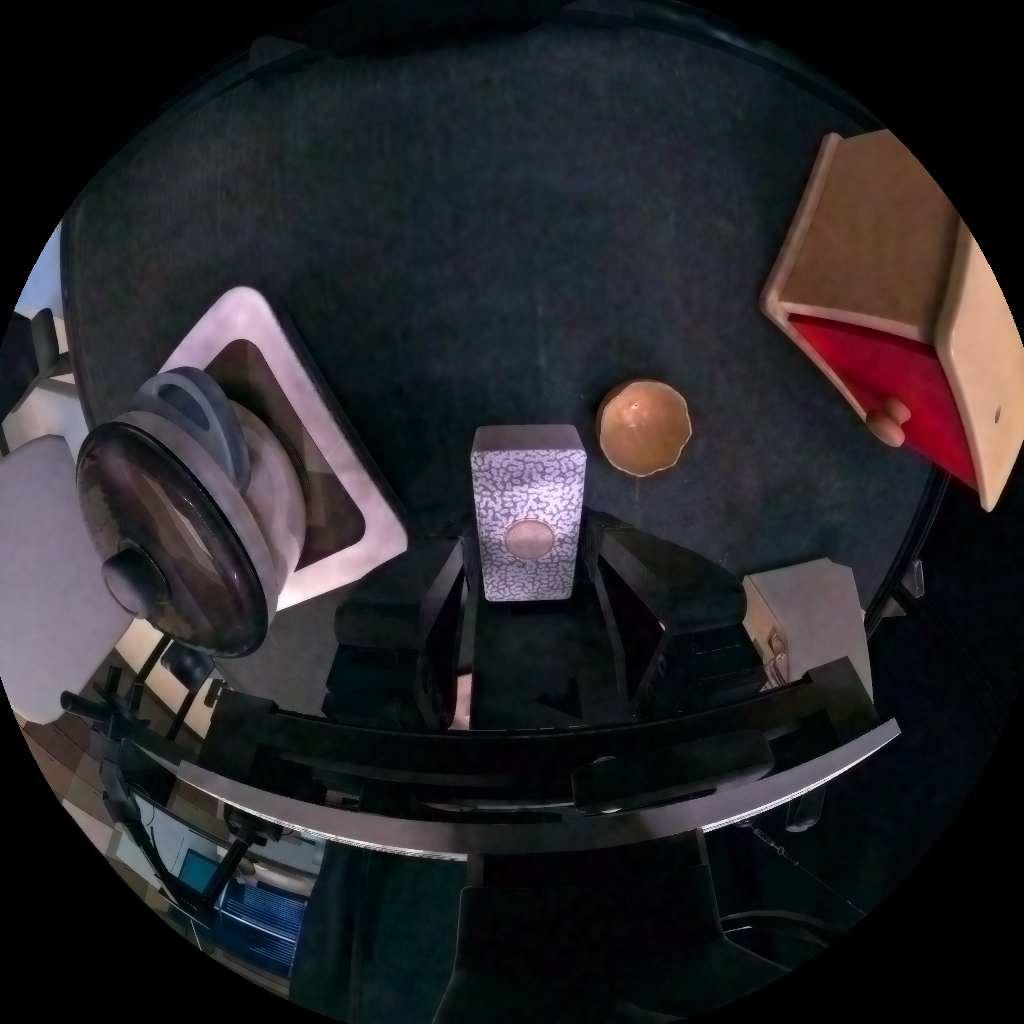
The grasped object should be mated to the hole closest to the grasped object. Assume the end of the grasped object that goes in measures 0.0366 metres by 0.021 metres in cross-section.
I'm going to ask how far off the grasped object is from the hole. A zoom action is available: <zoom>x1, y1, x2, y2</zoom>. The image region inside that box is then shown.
<zoom>410, 400, 680, 670</zoom>
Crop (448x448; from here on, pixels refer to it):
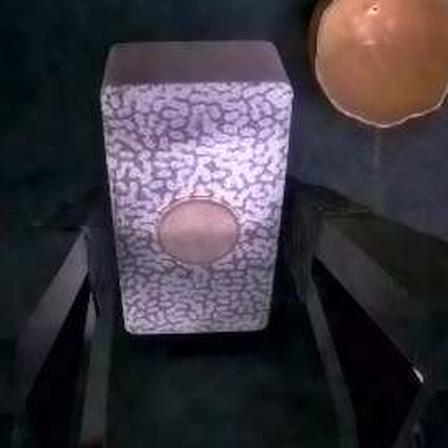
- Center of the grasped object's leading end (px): [195, 304]
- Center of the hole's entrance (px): [232, 325]
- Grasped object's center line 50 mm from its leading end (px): [196, 146]
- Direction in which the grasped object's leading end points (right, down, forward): [0.02, 0.80, 0.60]
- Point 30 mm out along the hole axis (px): [236, 237]
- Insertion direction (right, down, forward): [0.03, 0.86, 0.51]
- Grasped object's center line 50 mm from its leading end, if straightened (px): [193, 134]
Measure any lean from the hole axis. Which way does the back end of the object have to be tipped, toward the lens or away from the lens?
Away from the lens
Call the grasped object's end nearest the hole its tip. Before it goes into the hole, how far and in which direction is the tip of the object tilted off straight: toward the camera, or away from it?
5.9° away from the camera
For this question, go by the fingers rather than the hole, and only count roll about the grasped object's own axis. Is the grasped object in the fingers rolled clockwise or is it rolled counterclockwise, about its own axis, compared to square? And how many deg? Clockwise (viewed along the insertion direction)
Counterclockwise, 0.1 deg
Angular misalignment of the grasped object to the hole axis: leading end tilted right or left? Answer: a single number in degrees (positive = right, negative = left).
-0.9
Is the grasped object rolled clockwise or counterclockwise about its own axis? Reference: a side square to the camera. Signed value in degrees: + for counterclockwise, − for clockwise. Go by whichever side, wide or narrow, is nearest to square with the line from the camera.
3.1
